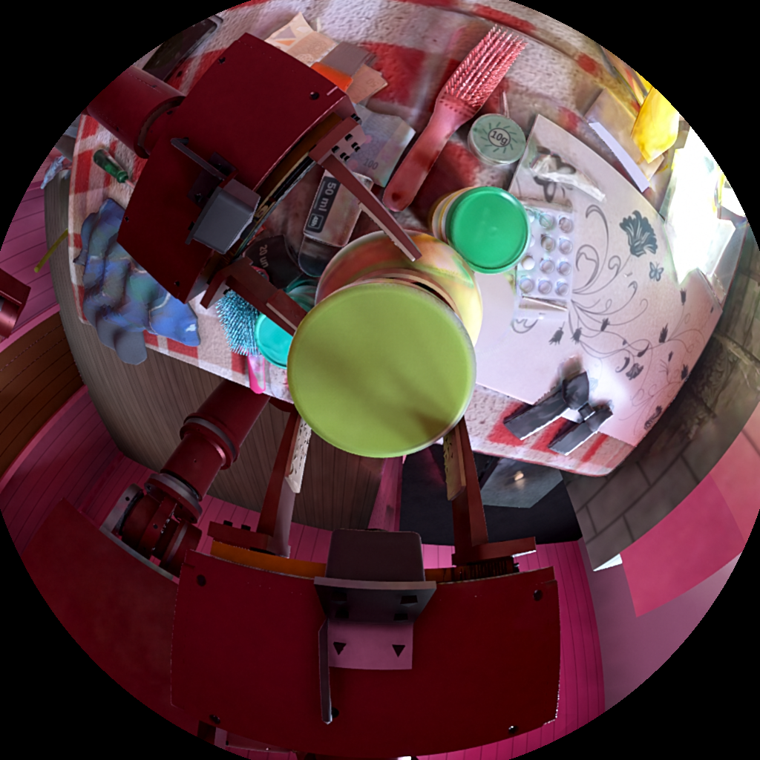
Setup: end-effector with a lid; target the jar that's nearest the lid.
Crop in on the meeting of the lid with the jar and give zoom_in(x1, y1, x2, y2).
zoom_in(230, 220, 510, 500)
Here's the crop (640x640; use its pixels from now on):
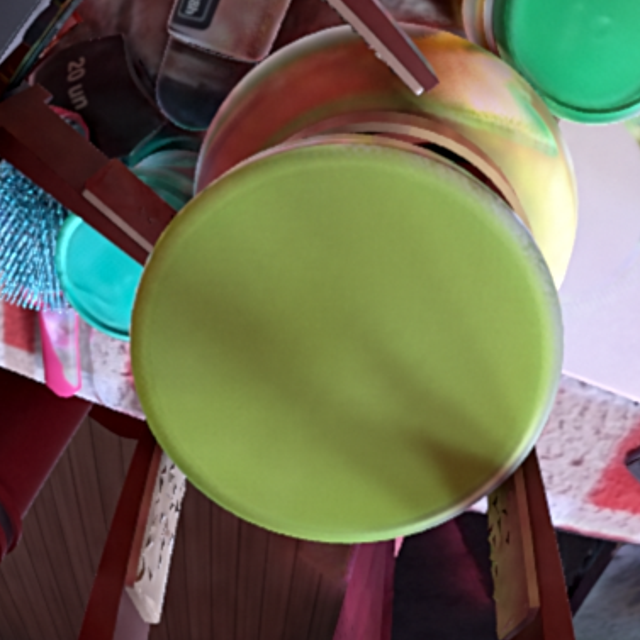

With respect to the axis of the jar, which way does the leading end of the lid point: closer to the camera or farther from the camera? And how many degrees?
Farther, 10°

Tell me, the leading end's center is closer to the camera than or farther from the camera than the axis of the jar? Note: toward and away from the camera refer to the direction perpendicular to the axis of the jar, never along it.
Farther

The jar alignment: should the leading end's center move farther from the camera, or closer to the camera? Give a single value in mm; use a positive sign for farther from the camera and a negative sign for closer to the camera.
-1.6

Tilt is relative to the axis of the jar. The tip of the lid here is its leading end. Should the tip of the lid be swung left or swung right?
It should be swung right.

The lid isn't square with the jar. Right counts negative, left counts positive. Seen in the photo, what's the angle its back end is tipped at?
-4°

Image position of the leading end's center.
[346, 339]

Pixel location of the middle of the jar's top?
[376, 282]

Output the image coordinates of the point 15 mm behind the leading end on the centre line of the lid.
[346, 369]

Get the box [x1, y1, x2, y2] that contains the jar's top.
[218, 123, 538, 411]

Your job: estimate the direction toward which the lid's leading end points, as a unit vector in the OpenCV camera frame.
[0.01, -0.41, 0.91]

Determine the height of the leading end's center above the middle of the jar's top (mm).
25.0 mm

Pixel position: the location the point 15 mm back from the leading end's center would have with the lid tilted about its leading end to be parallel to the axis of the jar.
[339, 380]

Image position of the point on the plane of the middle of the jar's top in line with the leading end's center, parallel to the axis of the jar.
[356, 285]
